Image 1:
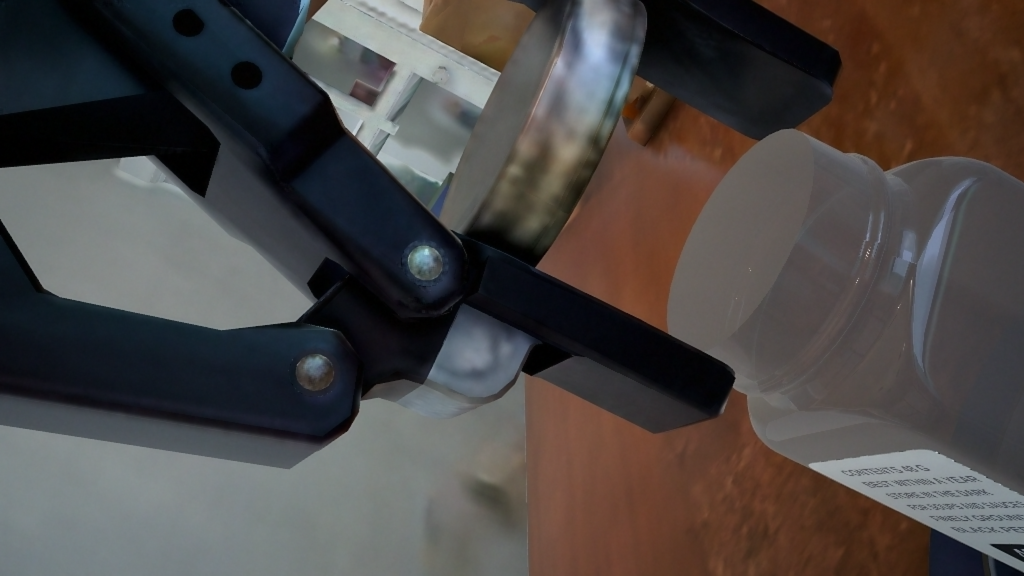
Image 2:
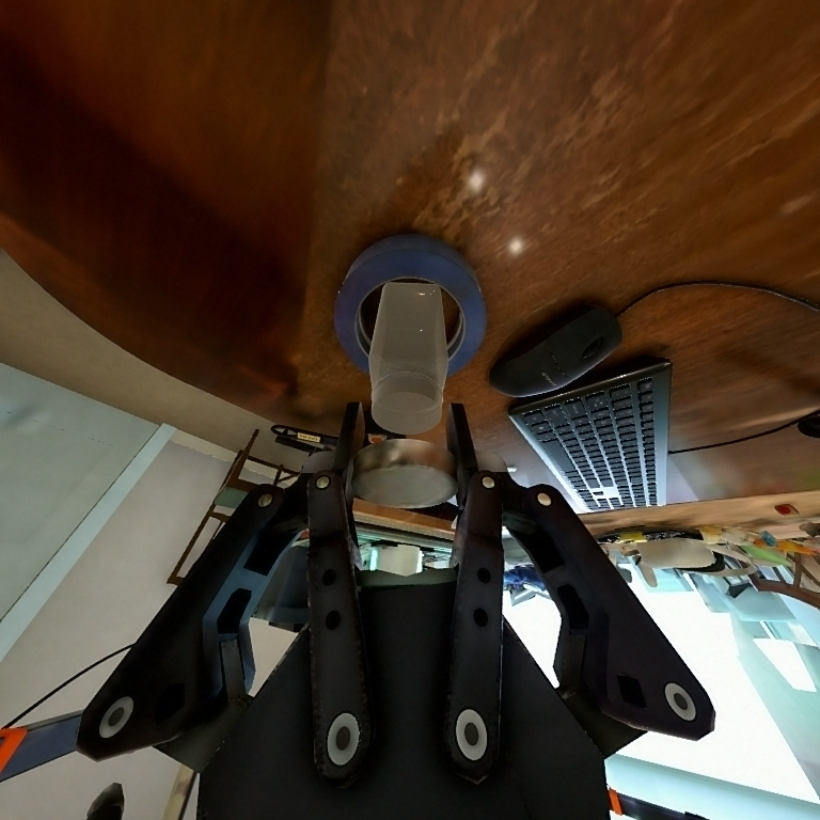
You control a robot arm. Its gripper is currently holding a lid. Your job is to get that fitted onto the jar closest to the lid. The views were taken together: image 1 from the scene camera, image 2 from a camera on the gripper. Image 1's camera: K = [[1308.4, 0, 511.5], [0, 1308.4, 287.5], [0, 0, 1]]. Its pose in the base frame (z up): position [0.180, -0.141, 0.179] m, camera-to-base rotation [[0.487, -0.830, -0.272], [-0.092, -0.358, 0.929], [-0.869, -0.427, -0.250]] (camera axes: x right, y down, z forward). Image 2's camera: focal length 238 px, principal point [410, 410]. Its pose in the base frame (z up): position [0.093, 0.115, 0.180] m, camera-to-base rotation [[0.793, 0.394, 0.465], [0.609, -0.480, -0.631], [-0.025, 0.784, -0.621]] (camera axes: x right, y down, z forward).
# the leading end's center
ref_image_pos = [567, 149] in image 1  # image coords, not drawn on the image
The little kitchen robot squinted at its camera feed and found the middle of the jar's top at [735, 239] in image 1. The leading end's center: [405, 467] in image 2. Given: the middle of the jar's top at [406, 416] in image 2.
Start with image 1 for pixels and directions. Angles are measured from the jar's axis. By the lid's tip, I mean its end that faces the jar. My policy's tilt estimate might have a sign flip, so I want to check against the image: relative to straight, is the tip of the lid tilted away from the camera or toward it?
The tip is tilted toward the camera.
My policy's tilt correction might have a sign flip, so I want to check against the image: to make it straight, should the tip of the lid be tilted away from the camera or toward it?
The tip should be tilted away from the camera.
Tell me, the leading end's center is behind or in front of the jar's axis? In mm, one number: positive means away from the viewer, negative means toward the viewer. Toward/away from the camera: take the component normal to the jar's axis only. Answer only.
0.6
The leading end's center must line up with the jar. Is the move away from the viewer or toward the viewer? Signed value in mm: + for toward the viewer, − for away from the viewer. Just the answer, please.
0.6
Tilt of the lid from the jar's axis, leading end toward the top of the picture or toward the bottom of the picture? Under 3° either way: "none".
none
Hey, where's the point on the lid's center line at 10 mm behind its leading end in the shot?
[504, 117]
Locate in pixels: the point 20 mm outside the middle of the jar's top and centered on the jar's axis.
[618, 178]
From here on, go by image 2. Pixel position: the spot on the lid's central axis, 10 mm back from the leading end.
[404, 489]
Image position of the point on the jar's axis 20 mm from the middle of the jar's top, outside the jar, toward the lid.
[404, 450]
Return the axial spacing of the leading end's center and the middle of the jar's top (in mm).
28.4
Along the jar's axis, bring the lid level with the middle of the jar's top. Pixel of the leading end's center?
[407, 415]
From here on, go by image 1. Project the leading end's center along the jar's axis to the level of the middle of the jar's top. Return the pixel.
[734, 237]
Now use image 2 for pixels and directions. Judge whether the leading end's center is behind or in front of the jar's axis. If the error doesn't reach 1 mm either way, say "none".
none
